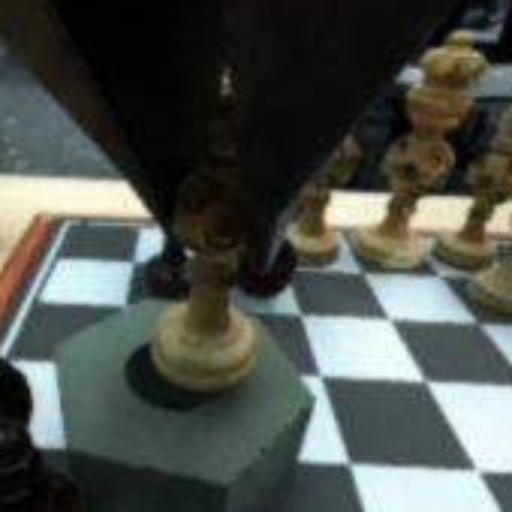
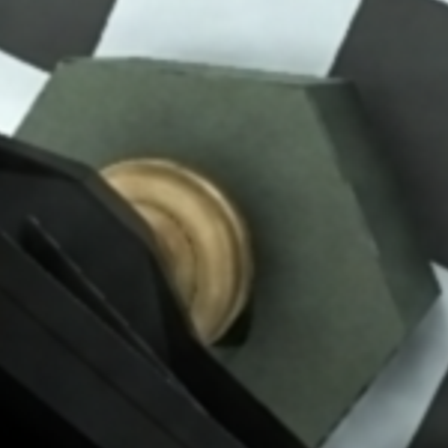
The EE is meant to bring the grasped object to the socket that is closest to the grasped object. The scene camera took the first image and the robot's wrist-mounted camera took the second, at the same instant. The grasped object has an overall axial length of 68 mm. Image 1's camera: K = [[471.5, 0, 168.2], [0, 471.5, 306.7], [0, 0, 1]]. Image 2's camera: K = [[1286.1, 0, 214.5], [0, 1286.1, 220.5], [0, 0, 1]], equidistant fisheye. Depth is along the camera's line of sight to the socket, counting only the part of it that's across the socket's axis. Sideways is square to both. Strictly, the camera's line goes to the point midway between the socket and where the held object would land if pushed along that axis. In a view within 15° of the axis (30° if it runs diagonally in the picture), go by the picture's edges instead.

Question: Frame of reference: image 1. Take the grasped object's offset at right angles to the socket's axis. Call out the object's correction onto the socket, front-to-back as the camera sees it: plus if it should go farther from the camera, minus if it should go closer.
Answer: -0.9 mm
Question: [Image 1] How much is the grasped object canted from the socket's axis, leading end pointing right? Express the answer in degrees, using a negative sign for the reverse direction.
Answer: -1
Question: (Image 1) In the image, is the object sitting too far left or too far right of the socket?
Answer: Right
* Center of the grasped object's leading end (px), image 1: [203, 357]
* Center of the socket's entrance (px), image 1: [177, 370]
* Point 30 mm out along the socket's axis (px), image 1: [182, 279]
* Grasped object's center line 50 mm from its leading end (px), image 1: [222, 181]
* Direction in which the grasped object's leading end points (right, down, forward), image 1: [-0.04, 0.81, 0.58]
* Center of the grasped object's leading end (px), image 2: [162, 255]
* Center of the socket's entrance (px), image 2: [158, 292]
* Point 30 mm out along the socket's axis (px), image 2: [77, 334]
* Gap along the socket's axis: 4.7 mm
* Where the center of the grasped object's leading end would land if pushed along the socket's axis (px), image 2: [173, 250]
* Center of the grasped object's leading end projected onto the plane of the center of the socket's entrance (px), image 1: [202, 370]
